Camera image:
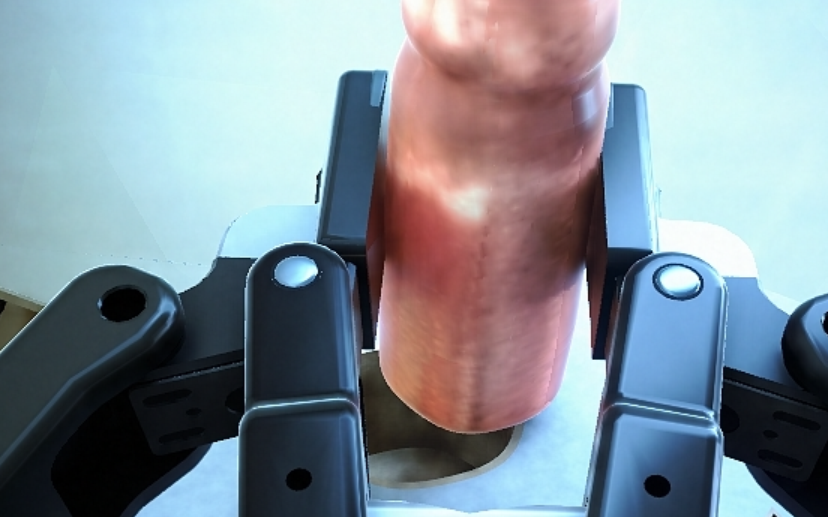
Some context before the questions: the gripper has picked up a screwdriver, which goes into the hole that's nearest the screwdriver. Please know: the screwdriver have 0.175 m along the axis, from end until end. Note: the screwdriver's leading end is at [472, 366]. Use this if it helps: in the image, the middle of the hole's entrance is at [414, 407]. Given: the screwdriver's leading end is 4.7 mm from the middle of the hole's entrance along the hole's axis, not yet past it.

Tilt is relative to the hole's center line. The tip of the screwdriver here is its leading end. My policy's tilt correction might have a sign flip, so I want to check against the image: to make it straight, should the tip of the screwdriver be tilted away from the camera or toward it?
The tip should be tilted toward the camera.

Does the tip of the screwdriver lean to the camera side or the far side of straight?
It leans to the far side, by 14.4°.

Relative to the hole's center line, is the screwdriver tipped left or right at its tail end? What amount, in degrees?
0.8° right

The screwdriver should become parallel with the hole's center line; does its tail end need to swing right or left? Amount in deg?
0.8° left

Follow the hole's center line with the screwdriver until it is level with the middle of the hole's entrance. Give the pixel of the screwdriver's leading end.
[471, 386]

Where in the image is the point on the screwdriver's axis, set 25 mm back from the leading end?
[482, 273]

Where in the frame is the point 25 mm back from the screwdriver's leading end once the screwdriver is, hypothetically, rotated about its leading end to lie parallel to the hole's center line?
[480, 247]

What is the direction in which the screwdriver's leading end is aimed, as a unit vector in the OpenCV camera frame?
[-0.06, 0.65, 0.76]

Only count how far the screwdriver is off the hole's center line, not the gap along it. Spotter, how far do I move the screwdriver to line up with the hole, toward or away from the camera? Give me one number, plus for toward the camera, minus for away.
+6.4 mm

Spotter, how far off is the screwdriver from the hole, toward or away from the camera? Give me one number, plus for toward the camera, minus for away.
-6.4 mm
